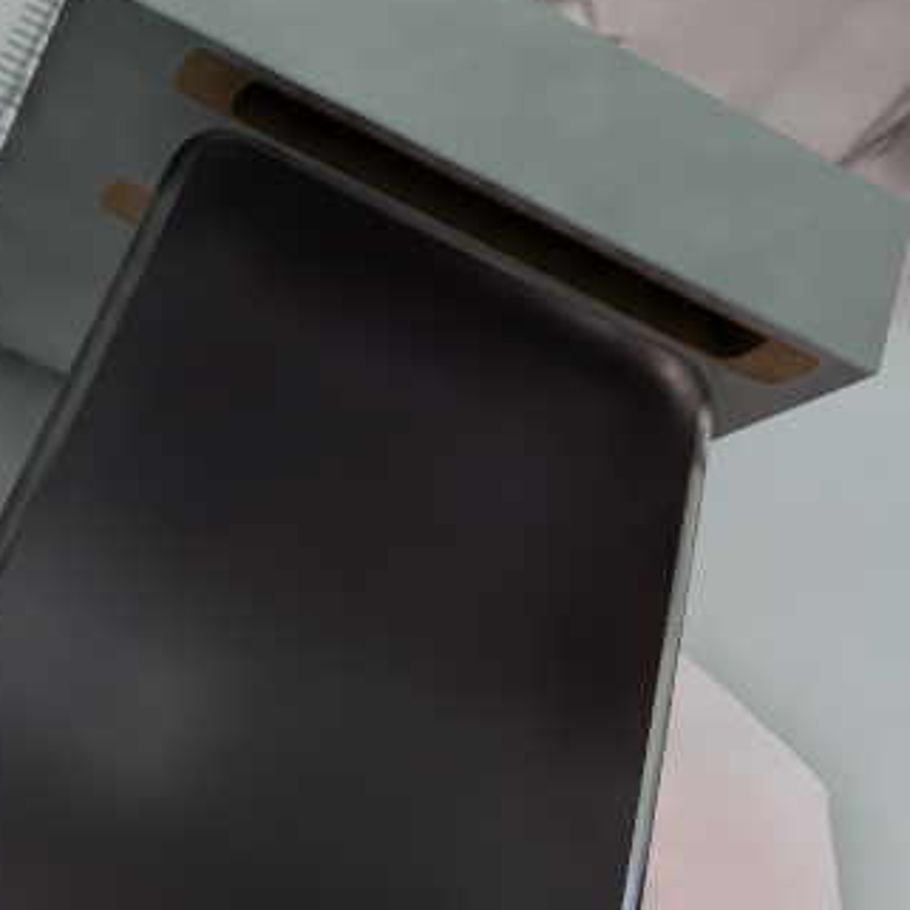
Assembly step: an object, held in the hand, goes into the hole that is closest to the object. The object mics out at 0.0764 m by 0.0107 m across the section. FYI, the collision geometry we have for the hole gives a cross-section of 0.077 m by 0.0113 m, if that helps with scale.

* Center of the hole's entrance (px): [502, 228]
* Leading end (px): [452, 257]
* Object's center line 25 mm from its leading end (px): [408, 404]
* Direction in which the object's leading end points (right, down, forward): [0.25, -0.72, 0.65]
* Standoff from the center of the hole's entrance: 5.8 mm
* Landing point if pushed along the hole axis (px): [466, 219]
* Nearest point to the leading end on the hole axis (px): [489, 266]

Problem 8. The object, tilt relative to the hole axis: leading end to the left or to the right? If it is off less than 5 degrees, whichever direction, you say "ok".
ok

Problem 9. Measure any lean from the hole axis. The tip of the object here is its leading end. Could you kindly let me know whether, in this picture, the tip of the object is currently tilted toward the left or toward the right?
The tip is tilted toward the left.

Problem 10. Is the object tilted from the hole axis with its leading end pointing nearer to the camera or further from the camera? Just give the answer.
Further

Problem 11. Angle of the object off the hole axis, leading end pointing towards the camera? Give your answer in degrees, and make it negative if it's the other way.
-16

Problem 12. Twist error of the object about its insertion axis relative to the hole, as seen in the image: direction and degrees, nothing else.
counterclockwise 3°

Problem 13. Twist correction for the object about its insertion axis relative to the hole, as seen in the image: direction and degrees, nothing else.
clockwise 3°

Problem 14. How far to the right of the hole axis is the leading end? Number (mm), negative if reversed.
-4.9

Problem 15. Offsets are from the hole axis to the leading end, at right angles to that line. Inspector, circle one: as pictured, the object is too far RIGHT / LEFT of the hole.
Left
